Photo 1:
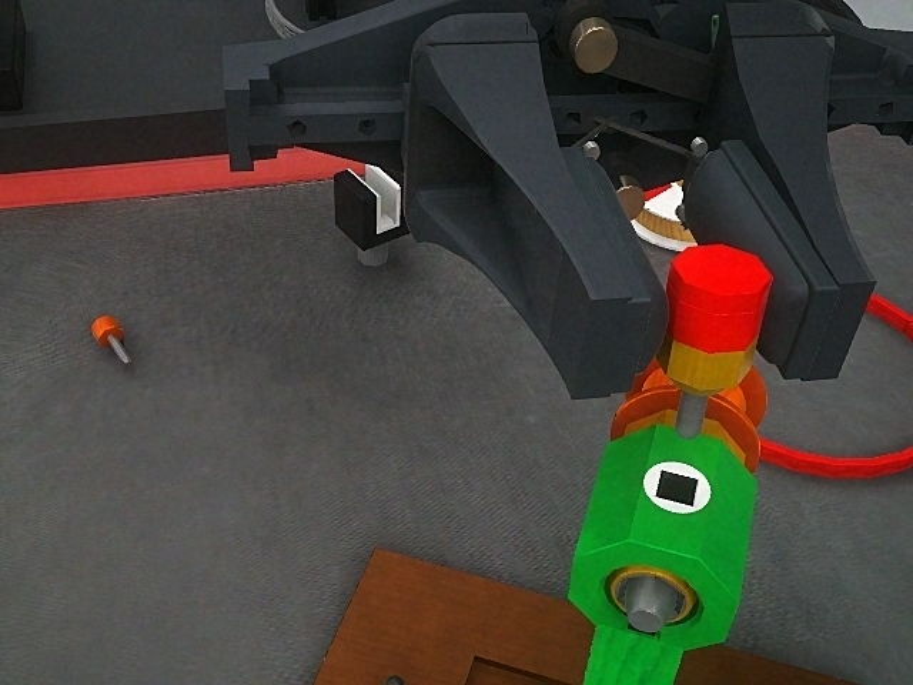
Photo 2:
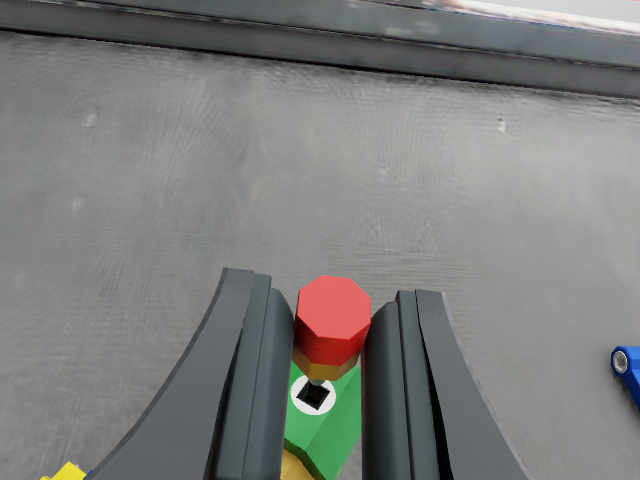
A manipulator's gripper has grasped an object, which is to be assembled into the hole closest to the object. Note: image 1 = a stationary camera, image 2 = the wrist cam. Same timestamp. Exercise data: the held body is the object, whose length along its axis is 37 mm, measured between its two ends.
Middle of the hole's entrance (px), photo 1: [677, 487]
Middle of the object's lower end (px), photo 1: [686, 434]
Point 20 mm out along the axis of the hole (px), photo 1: [696, 416]
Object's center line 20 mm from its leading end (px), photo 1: [704, 349]
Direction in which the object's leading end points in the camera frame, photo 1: [-0.05, 0.82, 0.58]
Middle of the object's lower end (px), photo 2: [316, 379]
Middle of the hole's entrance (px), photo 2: [313, 394]
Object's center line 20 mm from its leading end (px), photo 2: [325, 343]
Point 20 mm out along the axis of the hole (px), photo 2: [323, 353]
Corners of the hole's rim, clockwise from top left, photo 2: [309, 379], [329, 391], [317, 408], [297, 396]
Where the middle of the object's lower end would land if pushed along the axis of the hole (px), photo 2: [310, 402]
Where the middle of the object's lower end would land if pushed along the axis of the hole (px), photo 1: [675, 475]
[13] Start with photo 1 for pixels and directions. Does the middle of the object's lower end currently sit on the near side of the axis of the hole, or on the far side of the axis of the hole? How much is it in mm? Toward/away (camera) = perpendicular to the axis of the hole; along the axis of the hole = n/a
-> 2.8 mm to the far side
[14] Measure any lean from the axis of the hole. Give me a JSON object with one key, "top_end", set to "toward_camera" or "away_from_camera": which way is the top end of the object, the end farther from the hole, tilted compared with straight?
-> {"top_end": "away_from_camera"}
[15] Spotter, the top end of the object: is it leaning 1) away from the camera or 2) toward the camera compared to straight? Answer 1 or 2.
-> 1
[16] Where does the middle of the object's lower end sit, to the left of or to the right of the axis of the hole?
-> Left
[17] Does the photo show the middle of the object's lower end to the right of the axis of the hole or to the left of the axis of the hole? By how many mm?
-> 0.9 mm left
